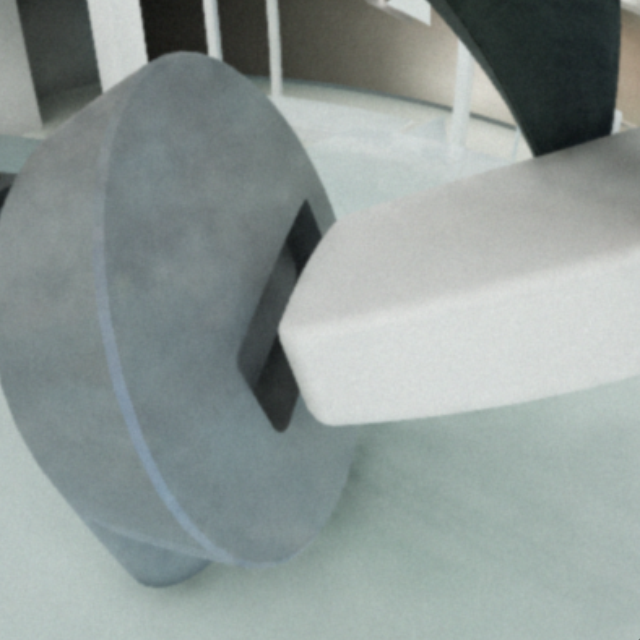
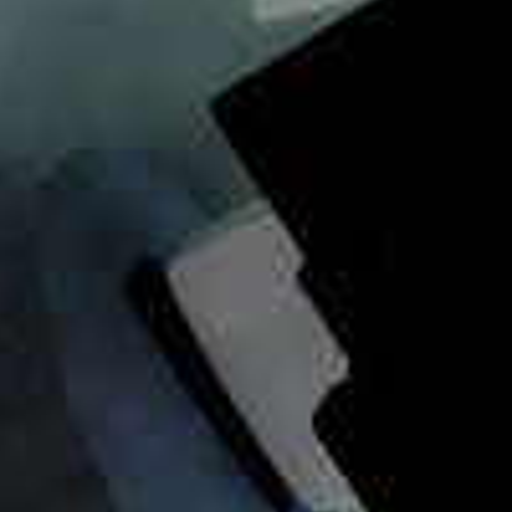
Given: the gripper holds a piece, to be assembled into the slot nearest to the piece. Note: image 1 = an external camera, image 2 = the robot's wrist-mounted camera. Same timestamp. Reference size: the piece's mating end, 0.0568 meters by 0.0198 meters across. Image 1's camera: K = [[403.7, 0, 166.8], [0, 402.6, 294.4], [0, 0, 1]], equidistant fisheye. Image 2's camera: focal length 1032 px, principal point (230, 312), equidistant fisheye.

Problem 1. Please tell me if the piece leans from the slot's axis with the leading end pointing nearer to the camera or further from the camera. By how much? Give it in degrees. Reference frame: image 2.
1° further
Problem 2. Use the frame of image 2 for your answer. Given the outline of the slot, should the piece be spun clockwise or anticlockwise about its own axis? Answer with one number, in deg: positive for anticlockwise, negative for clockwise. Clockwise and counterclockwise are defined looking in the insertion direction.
9
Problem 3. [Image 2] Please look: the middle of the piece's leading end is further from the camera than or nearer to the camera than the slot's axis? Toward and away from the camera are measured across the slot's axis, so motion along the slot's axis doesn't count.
further
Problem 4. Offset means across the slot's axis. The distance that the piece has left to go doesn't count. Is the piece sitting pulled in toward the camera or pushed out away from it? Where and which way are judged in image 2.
Pushed out away from the camera, 1.8 mm.
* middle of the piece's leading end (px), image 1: (321, 300)
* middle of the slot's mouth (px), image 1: (299, 294)
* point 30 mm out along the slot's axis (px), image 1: (448, 264)
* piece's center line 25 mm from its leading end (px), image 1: (446, 272)
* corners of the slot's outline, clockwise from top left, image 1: (304, 194), (332, 263), (281, 446), (231, 356)
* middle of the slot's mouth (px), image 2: (216, 389)
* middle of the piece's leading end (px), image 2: (239, 381)
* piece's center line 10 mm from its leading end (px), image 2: (285, 360)
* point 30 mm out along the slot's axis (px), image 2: (358, 325)
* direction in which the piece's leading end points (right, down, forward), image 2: [-0.84, 0.41, 0.36]
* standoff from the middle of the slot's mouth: 4.3 mm
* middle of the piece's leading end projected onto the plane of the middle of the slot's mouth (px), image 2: (220, 389)
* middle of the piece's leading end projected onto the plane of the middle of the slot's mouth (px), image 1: (301, 303)
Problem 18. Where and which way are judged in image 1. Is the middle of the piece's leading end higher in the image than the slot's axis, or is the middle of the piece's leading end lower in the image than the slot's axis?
lower
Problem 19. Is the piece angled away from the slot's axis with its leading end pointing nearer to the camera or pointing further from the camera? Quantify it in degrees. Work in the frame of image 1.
0°
